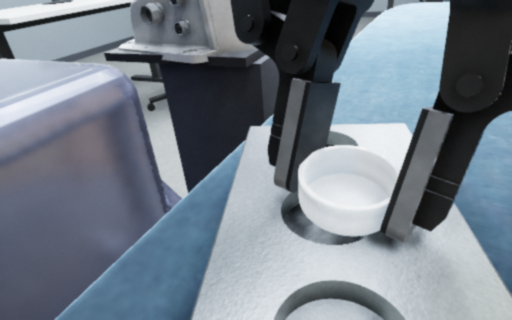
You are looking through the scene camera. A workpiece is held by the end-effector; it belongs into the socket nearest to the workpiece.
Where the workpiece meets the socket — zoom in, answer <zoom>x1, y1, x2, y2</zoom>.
<zoom>240, 80, 480, 320</zoom>
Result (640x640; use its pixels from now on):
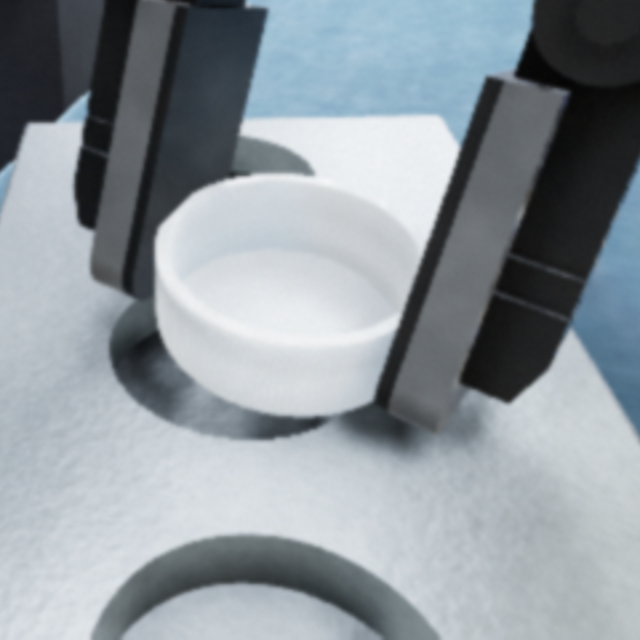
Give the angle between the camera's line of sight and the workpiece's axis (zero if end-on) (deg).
46.8 degrees
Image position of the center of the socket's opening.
(236, 346)
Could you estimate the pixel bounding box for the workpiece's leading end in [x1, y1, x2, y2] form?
[160, 253, 410, 424]
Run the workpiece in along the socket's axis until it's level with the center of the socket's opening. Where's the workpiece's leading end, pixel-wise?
(280, 349)
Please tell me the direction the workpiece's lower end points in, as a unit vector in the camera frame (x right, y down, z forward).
[0.07, 0.80, 0.59]
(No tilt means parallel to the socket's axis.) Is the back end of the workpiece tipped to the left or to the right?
right
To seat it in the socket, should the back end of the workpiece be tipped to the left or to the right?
left
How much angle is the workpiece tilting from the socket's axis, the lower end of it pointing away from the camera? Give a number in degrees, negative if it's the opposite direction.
5.1
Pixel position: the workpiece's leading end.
(281, 329)
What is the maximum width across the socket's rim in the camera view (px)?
262 px
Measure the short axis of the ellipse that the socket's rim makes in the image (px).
164 px
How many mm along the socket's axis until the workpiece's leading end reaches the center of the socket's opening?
3.3 mm
